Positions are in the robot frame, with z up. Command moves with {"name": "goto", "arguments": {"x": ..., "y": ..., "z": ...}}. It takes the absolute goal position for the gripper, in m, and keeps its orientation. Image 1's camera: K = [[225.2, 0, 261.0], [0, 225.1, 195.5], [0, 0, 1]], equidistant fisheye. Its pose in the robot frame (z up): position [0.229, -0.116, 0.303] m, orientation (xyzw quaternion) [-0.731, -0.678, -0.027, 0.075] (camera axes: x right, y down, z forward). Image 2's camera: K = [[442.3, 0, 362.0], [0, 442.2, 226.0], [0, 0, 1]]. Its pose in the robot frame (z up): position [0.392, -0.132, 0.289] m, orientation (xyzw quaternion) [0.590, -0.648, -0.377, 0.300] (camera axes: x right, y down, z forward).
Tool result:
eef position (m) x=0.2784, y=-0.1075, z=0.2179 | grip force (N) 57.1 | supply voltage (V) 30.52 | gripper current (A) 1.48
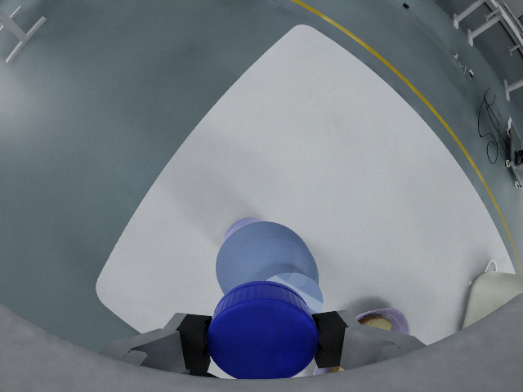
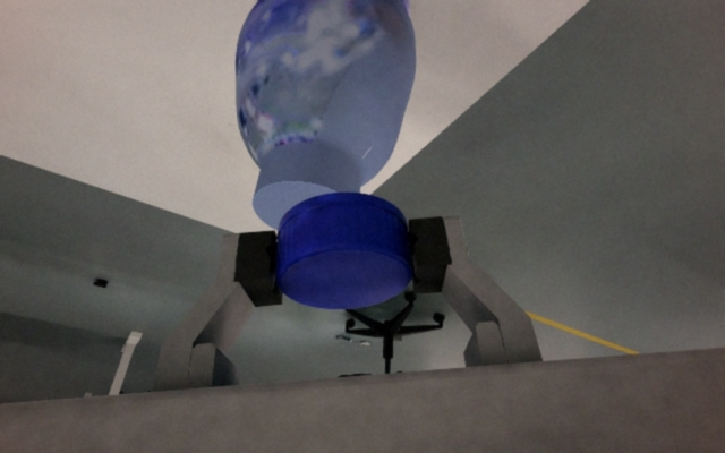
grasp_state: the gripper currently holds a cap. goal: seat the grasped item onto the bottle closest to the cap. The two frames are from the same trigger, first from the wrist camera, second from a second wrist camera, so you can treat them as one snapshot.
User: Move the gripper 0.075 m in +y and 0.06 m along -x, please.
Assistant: {"name": "goto", "arguments": {"x": 0.2184, "y": -0.0325, "z": 0.2179}}
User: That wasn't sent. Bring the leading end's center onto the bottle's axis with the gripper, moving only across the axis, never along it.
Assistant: {"name": "goto", "arguments": {"x": 0.2766, "y": -0.0937, "z": 0.2179}}
